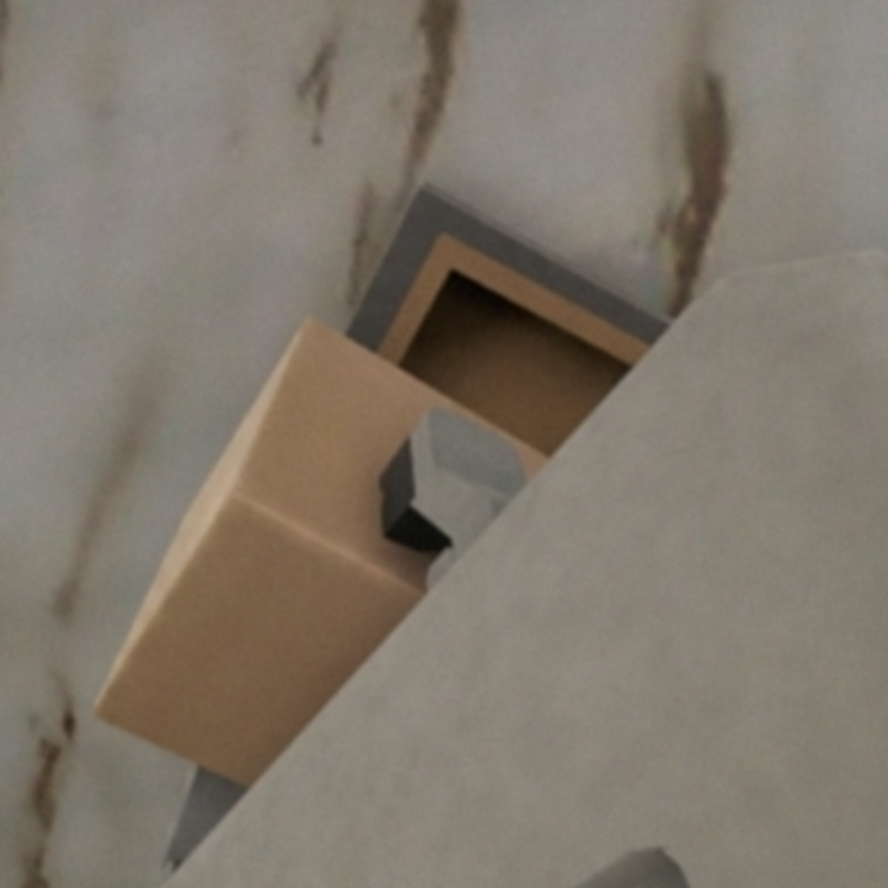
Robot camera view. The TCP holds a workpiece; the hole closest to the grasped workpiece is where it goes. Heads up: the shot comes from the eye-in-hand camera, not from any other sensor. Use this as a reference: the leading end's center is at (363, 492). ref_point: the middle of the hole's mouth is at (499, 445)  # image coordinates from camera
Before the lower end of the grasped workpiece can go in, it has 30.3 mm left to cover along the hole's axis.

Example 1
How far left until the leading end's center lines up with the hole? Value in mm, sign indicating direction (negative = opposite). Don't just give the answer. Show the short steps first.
Leading end at (363, 492), hole at (499, 445)
Gap along the axis ≈ 30.3 mm
Pushed straight in, it lands at (376, 448)
Its miss has a component of 122.3 px left
Scale that way ≈ 4.08 px/mm
Offset = 122.3 / 4.08 = 30.0 mm
=> -30.0
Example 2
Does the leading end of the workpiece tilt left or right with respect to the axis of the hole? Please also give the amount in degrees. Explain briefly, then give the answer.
Leading end at (363, 492)
50 mm back along its center line: (325, 660)
If it were straight, that would be at (330, 600)
The difference has a component of 3.0 px left
At about 5.89 px/mm, that's 3.0 / 5.89 = 0.5 mm
Its rear end leans asin(0.5 / 50) = 1° that way, so its leading end points right
=> Right, 1°
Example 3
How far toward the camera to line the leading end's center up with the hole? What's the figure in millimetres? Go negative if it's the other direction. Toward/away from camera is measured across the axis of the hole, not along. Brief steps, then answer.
Leading end at (363, 492), hole at (499, 445)
Gap along the axis ≈ 30.3 mm
Pushed straight in, it lands at (376, 448)
Its miss has a component of 15.4 px away from the camera
Scale that way ≈ 3.88 px/mm
Offset = 15.4 / 3.88 = 4.0 mm
=> 4.0
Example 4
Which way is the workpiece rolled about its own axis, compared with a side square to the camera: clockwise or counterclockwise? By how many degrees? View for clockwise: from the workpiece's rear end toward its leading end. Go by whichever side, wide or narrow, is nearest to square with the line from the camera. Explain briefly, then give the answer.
Across its leading end, its midline runs from (240, 424) to (477, 556)
Square to the camera, that would run from (228, 461) to (497, 522)
So it's rolled about 20° clockwise
=> Clockwise, 20°
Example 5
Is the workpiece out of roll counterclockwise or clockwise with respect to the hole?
Clockwise
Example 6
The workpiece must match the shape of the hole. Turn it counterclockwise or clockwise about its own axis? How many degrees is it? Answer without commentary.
Counterclockwise, 5°
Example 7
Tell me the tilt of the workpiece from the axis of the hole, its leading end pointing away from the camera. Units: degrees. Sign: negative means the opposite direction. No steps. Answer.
-15
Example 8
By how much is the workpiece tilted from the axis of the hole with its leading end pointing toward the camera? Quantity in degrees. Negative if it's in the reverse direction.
15
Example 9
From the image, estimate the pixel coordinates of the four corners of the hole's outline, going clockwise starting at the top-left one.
(450, 266), (684, 393), (542, 600), (329, 491)
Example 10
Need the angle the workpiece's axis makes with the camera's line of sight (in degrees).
36°
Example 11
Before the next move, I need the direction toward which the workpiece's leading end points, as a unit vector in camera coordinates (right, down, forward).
[0.13, -0.60, 0.79]
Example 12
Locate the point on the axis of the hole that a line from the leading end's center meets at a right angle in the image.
(504, 489)
